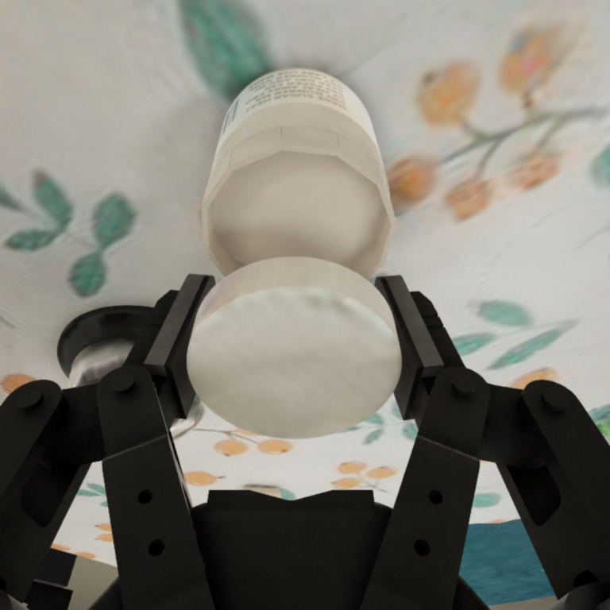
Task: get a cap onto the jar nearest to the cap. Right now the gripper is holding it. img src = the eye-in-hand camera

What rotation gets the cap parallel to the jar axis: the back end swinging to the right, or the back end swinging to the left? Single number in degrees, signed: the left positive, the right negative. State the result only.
0
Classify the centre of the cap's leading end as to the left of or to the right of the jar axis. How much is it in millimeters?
1 mm left
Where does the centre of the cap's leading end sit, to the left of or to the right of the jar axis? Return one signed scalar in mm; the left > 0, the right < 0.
+1
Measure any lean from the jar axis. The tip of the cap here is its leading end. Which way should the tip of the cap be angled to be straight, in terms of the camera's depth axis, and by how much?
Toward the camera, 7°
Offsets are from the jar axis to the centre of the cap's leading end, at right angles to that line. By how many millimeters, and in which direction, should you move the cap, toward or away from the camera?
27 mm toward the camera
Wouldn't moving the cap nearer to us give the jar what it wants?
Yes
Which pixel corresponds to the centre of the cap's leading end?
(295, 341)
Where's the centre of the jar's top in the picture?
(298, 236)
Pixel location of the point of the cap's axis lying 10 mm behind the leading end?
(294, 367)
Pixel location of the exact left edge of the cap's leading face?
(195, 341)
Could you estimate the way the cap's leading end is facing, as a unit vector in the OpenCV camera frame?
[-0.01, -0.61, 0.79]
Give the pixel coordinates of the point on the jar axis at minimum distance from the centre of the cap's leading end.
(298, 264)
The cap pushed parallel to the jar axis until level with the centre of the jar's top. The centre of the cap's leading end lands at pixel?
(295, 313)
